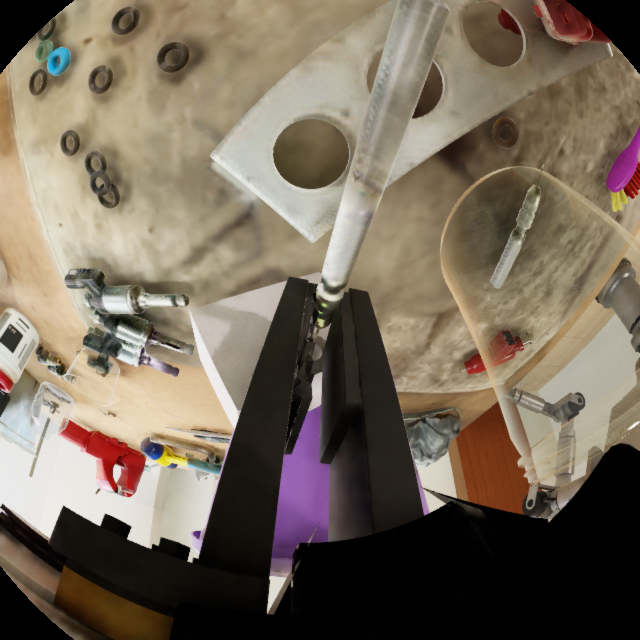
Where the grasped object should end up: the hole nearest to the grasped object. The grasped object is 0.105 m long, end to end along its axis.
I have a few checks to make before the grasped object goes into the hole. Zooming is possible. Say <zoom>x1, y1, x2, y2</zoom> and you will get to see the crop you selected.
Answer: <zoom>240, 260, 370, 390</zoom>
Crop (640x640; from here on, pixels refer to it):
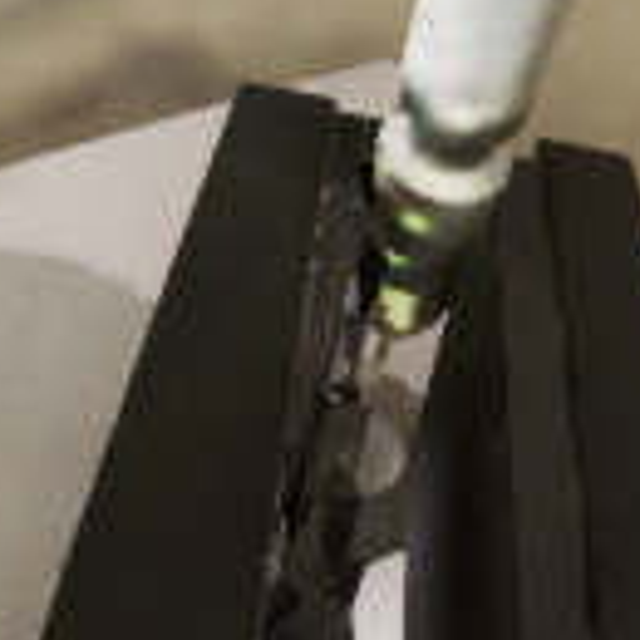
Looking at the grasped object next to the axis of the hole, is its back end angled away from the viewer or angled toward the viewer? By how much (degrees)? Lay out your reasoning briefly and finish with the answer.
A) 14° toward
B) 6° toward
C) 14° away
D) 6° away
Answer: If it were straight, the grasped object would be seen about 41° from end-on
It's seen about 27° from end-on
Its back end leans 41 - 27 = 14° toward the viewer, so its leading end points away from the viewer
Answer: A
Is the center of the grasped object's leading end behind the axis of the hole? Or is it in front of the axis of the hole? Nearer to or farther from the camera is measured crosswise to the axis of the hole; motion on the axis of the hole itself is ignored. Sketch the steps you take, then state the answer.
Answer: Leading end at (367, 389), hole at (352, 451)
Gap along the axis ≈ 2.2 mm
Pushed straight in, it lands at (363, 407)
Its miss has a component of 45.3 px away from the viewer
Scale that way ≈ 9.85 px/mm
Offset = 45.3 / 9.85 = 4.6 mm
Answer: behind
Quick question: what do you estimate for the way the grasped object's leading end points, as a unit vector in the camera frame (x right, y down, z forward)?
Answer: [-0.16, 0.49, 0.85]
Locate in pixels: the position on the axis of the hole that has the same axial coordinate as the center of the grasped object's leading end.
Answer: (357, 434)
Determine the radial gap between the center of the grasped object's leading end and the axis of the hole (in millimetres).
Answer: 4.6 mm
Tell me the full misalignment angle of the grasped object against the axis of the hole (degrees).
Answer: 14°
